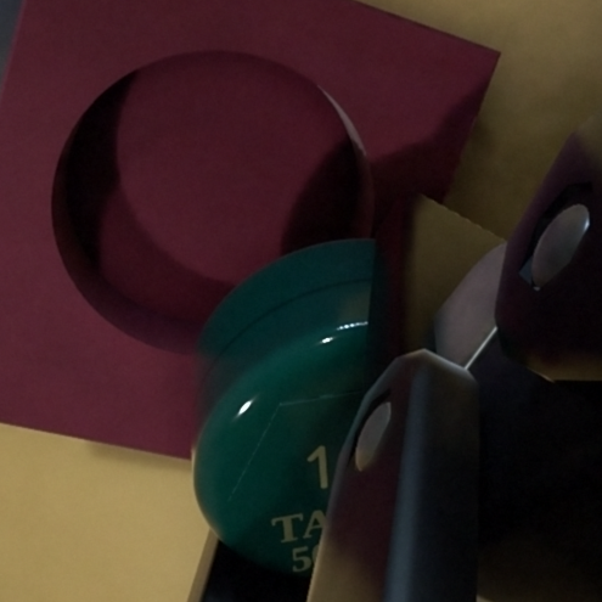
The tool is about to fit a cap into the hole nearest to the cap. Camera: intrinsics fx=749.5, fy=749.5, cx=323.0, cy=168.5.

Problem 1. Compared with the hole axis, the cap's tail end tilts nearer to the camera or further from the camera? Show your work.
Leading end at (340, 362)
10 mm back along its center line: (358, 418)
If it were straight, that would be at (356, 402)
The difference has a component of 17.5 px further from the camera
At about 7.3 px/mm, that's 17.5 / 7.3 = 2.4 mm
Its tail end leans asin(2.4 / 10) = 14° that way, so its leading end points nearer to the camera
Answer: Further
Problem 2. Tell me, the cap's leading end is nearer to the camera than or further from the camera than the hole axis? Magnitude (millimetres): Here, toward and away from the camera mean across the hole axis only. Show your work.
Leading end at (340, 362), hole at (218, 211)
Gap along the axis ≈ 7.4 mm
Pushed straight in, it lands at (331, 336)
Its miss has a component of 150.9 px further from the camera
Scale that way ≈ 6.79 px/mm
Offset = 150.9 / 6.79 = 22.2 mm
Answer: Further, 22.2 mm
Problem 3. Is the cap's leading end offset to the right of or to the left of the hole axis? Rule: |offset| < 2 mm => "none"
Right
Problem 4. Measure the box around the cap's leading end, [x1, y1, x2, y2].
[189, 235, 483, 468]
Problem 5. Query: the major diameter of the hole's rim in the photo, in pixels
323 px
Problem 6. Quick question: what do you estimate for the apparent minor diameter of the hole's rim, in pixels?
305 px
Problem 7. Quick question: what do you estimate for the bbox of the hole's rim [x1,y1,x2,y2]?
[51, 49, 374, 356]
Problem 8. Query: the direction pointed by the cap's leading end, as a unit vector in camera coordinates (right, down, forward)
[-0.19, -0.46, 0.87]
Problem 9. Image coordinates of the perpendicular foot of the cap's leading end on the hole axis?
(219, 228)
